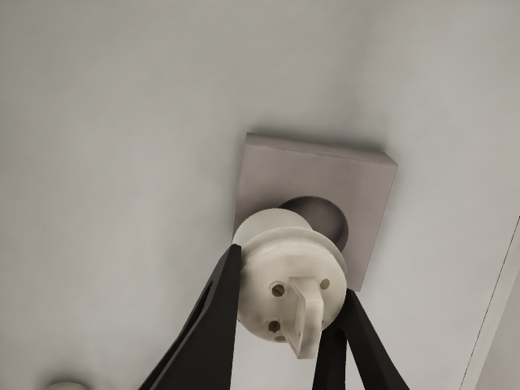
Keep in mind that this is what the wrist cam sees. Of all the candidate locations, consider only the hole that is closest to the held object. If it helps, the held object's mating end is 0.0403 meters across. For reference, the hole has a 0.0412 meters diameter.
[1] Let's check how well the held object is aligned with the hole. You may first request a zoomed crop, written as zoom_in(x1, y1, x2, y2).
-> zoom_in(120, 90, 380, 350)
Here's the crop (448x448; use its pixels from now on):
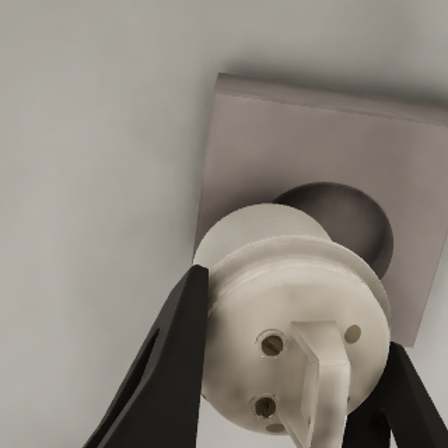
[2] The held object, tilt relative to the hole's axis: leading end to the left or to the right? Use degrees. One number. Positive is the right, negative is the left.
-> -9
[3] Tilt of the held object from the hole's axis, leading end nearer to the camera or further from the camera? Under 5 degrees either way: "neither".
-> neither
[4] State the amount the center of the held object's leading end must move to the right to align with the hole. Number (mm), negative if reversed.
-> 17
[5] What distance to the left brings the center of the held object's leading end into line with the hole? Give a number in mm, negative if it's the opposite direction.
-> -17
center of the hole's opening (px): x=321, y=248
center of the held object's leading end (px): x=263, y=269
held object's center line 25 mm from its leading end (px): x=281, y=318
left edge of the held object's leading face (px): x=192, y=282
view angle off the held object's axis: 30 degrees
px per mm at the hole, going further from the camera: 3.1
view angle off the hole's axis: 29 degrees
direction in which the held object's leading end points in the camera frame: [-0.13, -0.34, 0.93]
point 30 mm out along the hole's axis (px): x=333, y=307
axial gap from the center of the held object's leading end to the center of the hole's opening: 8 mm
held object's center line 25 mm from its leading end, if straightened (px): x=264, y=322
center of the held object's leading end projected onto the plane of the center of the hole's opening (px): x=263, y=255
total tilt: 9 degrees
